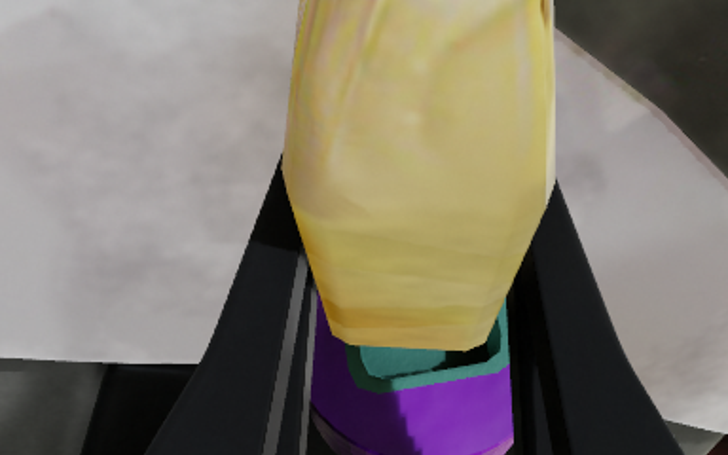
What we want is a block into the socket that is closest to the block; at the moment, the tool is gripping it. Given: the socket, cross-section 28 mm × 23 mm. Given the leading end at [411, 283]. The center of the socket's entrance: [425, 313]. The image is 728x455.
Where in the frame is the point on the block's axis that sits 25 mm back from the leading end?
[413, 242]

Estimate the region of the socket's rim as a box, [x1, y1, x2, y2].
[347, 247, 506, 383]

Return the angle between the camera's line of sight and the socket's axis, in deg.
15

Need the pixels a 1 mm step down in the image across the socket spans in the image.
5.0

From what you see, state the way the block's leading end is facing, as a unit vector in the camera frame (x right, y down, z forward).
[0.00, 0.40, 0.92]

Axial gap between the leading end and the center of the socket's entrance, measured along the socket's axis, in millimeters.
Unclear when looking along the axis: probably 28 to 49 mm. A side view would settle it.

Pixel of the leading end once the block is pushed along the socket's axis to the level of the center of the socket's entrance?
[408, 329]

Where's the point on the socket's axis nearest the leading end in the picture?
[431, 264]

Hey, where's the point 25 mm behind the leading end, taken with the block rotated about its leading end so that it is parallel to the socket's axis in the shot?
[414, 233]

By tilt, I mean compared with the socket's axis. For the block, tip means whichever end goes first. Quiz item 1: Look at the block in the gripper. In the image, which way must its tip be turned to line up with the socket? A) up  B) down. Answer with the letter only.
B

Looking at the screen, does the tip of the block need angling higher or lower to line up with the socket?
Lower

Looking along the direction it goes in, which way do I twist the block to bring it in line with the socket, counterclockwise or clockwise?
Twist it 13° counterclockwise.

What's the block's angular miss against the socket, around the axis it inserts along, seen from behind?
13 degrees clockwise

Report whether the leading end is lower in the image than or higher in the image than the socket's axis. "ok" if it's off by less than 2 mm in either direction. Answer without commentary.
lower

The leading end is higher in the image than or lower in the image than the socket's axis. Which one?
lower

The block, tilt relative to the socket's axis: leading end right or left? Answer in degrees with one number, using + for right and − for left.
0

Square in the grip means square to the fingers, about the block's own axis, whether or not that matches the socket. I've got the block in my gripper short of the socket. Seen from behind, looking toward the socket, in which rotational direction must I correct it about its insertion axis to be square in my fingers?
Counter-clockwise

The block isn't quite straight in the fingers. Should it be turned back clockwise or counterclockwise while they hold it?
It should be turned back counterclockwise, 2 degrees.
